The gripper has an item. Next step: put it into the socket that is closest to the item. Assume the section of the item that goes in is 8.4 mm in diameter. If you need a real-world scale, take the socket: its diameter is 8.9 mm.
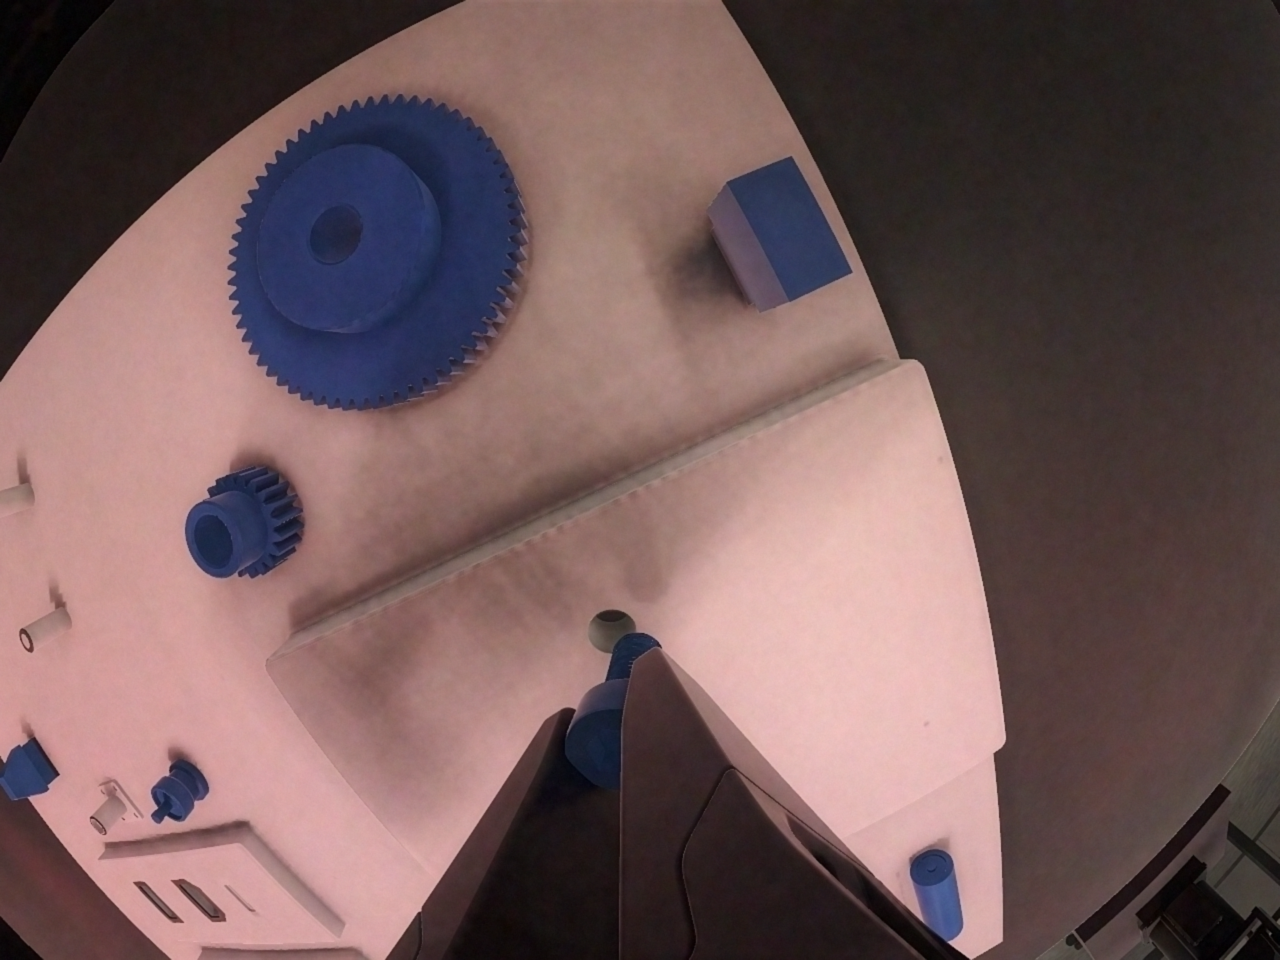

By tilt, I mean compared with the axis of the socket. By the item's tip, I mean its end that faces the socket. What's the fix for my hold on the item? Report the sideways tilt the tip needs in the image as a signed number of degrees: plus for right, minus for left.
-8°

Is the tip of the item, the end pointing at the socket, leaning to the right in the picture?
Yes

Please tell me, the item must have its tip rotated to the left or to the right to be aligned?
To the left.

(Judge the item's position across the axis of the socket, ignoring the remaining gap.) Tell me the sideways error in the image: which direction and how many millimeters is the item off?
Right, 4.2 mm

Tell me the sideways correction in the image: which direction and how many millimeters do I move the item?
Left, 4.2 mm

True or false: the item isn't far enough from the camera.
True

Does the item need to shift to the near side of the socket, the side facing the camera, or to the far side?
far

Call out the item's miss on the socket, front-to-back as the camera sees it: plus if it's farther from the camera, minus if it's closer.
-1.4 mm

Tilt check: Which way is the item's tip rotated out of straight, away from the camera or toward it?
The tip is rotated 3° away from the camera.

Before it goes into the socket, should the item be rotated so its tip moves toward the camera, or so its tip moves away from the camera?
It should be rotated so its tip moves toward the camera.
